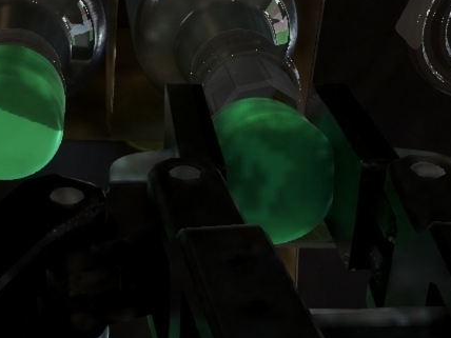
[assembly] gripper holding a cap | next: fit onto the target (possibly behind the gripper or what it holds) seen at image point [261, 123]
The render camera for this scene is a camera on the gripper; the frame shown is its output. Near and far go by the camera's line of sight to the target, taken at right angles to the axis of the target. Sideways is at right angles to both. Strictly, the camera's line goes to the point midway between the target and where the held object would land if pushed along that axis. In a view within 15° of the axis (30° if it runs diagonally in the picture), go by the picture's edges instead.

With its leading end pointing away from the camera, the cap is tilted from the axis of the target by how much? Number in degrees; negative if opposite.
+10
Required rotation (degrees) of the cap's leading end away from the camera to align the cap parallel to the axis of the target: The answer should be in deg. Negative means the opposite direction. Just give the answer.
-10
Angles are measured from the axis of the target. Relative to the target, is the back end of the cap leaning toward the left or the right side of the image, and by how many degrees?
Toward the right side, 5 degrees
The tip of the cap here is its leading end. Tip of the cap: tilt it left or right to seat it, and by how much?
Right by 5°
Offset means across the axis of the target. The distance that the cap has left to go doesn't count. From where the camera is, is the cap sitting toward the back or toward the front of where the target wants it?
back
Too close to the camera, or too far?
Too far.
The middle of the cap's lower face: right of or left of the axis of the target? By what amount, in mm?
Left, 4.3 mm
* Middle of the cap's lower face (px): x=254, y=156
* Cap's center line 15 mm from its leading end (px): x=269, y=177
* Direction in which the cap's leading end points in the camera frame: [-0.04, -0.23, 0.97]
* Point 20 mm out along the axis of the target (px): x=281, y=164
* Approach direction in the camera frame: [-0.04, -0.42, 0.91]
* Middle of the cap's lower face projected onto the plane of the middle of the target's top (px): x=245, y=137
